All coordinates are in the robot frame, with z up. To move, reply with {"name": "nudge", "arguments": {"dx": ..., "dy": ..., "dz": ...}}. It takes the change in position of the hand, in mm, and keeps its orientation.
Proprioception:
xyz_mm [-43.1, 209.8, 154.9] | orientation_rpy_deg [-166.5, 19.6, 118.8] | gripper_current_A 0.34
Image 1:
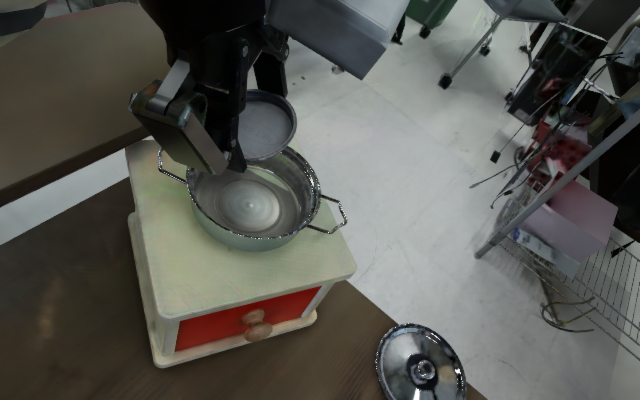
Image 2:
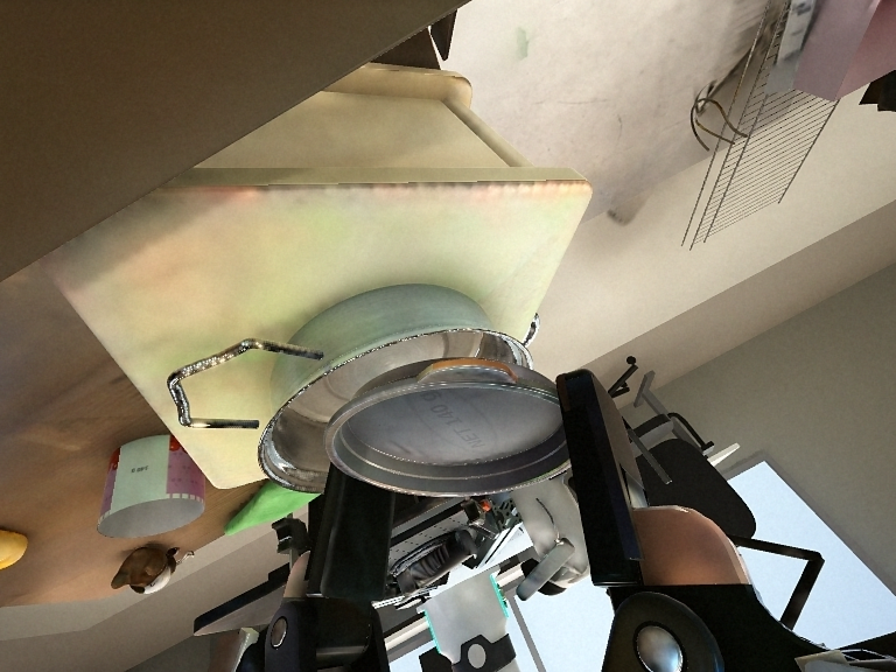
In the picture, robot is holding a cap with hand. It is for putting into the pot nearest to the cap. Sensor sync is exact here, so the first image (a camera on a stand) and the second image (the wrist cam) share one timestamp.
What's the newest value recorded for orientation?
[-166.5, 19.6, 118.8]
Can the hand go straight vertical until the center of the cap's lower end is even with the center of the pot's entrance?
{"name": "nudge", "arguments": {"dx": 0.0, "dy": 0.0, "dz": -19.0}}
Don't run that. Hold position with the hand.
{"name": "nudge", "arguments": {"dx": 0.0, "dy": 0.0, "dz": 0.0}}
